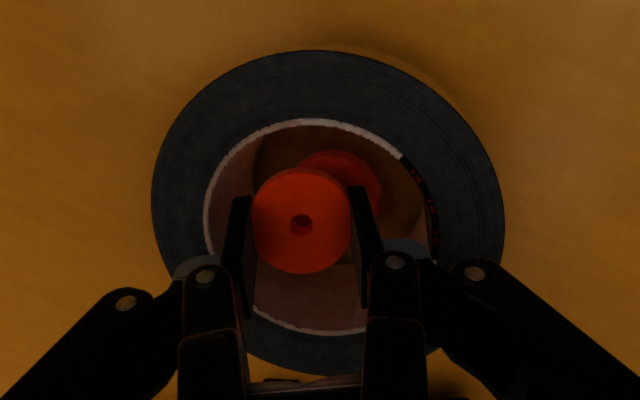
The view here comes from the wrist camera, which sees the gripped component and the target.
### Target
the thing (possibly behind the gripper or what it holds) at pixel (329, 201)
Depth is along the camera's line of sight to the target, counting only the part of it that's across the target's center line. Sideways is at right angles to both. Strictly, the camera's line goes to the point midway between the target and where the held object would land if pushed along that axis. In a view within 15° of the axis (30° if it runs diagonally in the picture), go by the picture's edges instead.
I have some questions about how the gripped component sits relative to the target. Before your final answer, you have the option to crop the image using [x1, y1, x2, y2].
[170, 60, 390, 280]
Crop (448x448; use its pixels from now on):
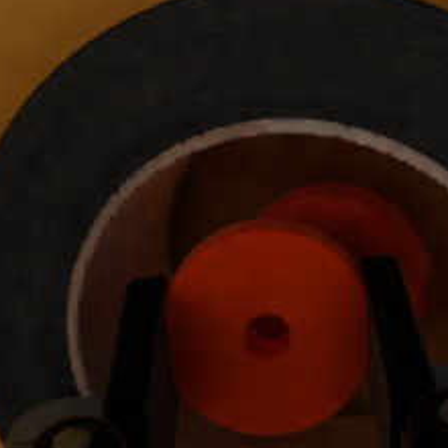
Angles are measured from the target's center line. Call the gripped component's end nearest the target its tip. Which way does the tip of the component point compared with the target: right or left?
Left
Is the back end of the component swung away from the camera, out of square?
No
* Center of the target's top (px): [325, 287]
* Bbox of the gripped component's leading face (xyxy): [165, 217, 370, 413]
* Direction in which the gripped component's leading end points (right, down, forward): [-0.03, -0.27, 0.96]
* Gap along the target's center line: 16 mm
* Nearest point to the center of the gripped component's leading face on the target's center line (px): [311, 322]
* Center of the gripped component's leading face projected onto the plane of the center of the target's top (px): [286, 284]
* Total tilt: 13°
